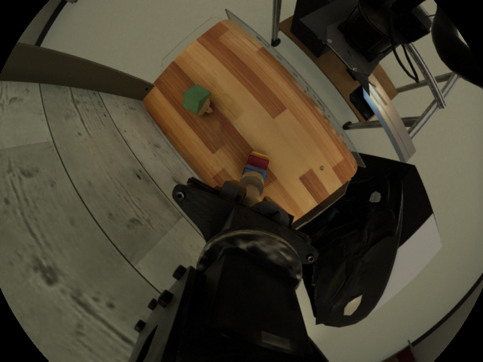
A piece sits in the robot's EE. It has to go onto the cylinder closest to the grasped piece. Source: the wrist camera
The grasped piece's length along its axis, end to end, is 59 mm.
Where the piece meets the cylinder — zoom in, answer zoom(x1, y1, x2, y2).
zoom(190, 160, 290, 260)
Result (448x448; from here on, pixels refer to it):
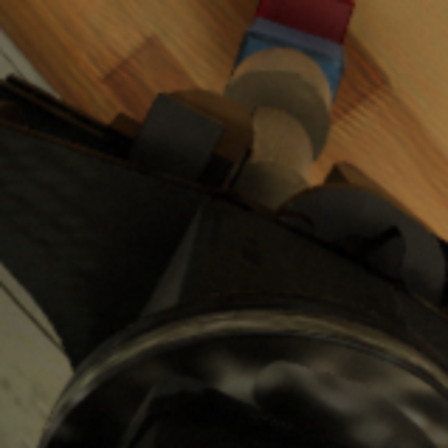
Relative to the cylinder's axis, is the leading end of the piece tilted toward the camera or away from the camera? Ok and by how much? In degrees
Away, 6°
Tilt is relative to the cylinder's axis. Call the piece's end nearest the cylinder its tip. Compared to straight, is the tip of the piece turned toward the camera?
No
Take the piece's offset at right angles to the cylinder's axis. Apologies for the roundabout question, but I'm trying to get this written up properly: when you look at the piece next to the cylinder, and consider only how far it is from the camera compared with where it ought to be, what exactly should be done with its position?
Move it closer to the camera
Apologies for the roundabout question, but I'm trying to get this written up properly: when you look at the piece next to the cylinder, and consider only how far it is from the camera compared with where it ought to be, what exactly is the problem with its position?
It's too far from the camera
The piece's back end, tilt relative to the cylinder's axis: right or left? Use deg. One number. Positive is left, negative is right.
-3
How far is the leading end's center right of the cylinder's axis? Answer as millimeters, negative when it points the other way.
0
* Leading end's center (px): (262, 155)
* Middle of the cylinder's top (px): (271, 125)
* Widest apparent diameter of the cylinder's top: 117 px
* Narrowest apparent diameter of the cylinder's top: 112 px
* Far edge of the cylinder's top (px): (256, 178)
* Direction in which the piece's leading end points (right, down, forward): [0.04, -0.14, 0.99]
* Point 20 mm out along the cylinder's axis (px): (264, 148)
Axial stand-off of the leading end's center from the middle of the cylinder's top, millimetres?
Hard to tell from this far: about 0 to 6 mm. A closer look would help.
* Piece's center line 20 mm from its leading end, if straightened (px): (255, 181)
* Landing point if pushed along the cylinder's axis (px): (263, 150)
